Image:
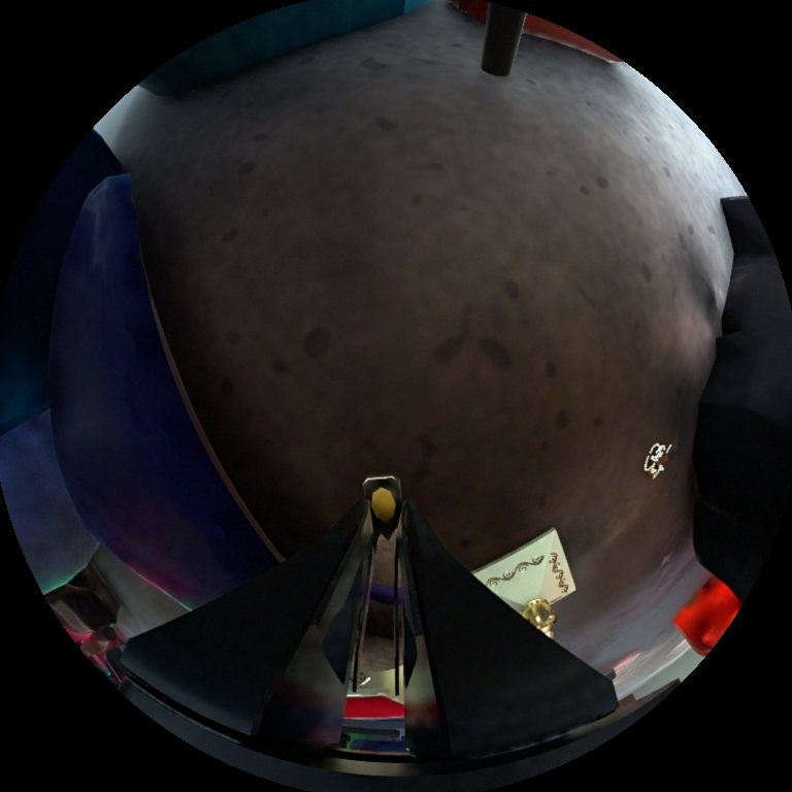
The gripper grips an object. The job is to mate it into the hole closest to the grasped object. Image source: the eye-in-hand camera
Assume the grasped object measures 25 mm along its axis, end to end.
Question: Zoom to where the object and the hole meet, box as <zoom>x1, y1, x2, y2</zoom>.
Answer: <zoom>280, 410, 500, 630</zoom>
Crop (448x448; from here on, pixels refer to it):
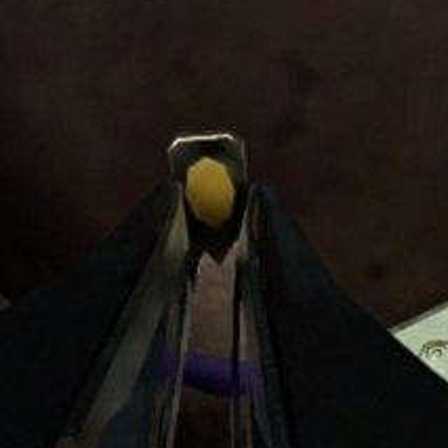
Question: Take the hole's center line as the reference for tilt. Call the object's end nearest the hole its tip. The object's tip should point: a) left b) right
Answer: a
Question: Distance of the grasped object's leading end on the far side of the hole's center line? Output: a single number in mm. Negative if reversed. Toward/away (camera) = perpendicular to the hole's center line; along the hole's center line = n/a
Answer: +5.6
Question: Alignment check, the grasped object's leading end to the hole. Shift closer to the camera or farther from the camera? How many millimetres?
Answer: closer, 5.6 mm
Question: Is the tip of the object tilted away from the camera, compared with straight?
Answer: No
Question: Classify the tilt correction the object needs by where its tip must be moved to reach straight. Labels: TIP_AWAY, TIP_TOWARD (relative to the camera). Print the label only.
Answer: TIP_AWAY
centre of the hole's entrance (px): (219, 376)
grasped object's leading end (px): (220, 263)
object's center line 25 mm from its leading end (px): (204, 132)
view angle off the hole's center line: 38°
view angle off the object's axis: 56°
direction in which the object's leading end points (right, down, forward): [0.09, 0.99, 0.08]
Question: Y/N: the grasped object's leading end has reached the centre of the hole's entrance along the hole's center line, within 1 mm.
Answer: no
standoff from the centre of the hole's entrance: 24.5 mm
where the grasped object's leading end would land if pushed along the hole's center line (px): (198, 348)
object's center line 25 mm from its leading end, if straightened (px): (249, 143)
